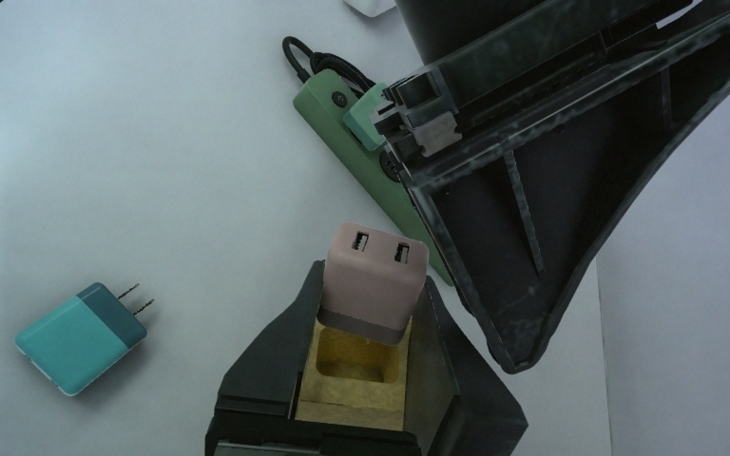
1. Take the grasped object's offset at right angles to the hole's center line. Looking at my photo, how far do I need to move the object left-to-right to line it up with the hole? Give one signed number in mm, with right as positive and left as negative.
+4 mm
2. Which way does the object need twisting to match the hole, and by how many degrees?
Counterclockwise, 11°
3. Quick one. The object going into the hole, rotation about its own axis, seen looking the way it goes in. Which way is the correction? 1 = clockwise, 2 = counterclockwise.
2
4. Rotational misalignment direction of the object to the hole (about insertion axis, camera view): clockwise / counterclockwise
clockwise
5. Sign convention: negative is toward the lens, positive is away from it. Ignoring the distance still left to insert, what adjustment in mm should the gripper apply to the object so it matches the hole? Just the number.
4
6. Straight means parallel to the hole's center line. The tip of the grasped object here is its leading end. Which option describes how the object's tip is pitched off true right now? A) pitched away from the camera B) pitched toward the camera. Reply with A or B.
B
